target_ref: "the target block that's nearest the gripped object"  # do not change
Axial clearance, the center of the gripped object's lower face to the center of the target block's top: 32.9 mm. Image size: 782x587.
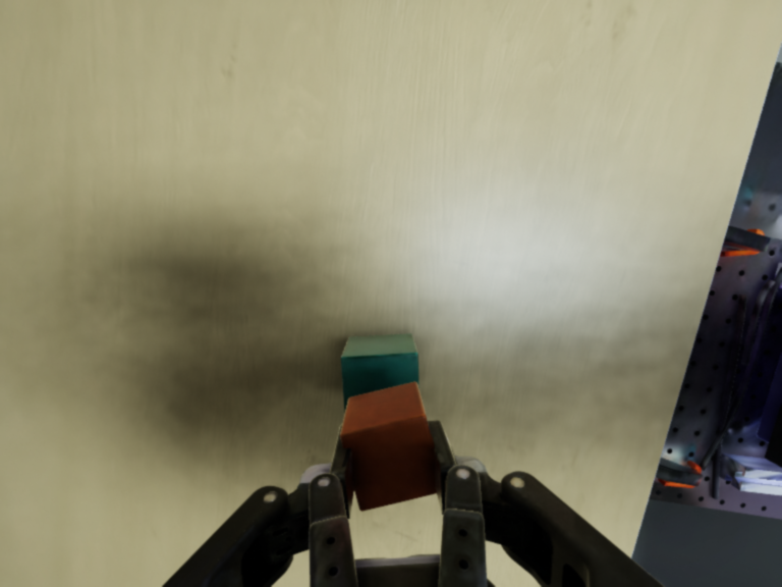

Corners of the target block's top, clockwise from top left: [339, 357], [418, 352], [421, 424], [345, 428]
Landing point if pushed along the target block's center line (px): [389, 395]
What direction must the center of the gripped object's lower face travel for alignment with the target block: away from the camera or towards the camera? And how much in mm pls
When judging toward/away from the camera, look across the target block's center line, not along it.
2.9 mm towards
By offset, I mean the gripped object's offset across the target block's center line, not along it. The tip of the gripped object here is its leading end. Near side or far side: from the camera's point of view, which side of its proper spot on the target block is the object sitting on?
Far side
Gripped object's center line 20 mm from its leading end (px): [391, 440]
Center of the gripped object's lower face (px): [390, 420]
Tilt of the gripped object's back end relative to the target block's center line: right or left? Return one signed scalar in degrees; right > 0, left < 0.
0
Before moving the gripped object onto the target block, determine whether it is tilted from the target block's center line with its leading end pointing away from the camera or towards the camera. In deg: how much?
1 degree away
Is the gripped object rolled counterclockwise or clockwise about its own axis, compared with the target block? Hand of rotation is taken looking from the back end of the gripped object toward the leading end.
Counterclockwise
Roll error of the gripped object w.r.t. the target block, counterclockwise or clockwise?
Counterclockwise
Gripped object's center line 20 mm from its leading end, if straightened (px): [391, 441]
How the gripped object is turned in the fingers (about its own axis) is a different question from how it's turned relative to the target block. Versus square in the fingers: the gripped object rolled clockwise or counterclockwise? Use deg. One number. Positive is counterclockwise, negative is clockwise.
11
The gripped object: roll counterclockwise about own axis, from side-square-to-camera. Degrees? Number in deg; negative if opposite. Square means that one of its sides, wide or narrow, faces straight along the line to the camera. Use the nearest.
10
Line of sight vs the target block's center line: 24 degrees
